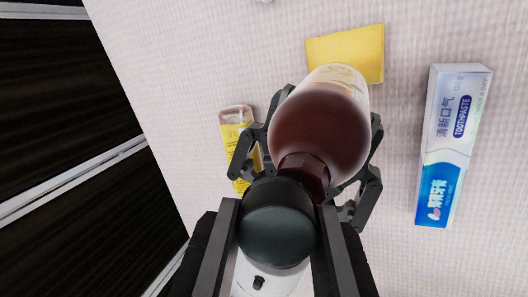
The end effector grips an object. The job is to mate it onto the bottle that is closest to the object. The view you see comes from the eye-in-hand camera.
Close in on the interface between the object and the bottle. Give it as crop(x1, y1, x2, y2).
crop(210, 130, 360, 280)
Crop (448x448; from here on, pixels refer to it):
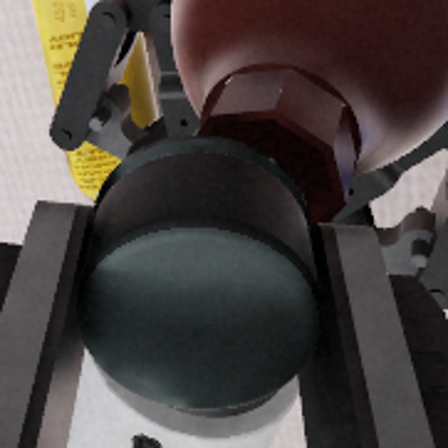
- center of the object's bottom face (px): (199, 229)
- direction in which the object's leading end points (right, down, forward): [0.06, -0.41, 0.91]
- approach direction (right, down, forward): [0.32, -0.44, 0.84]
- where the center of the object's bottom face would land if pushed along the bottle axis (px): (215, 193)
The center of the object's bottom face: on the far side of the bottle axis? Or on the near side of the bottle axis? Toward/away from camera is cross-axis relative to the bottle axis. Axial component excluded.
far side
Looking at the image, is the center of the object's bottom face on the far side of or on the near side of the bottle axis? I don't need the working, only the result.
far side
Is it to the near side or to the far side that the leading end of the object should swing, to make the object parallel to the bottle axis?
near side
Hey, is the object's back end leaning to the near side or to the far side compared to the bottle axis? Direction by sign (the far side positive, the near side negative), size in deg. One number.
-7.2
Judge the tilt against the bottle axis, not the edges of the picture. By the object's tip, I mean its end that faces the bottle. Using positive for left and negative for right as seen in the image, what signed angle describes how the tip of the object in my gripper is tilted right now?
13.7°
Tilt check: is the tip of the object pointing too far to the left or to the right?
left
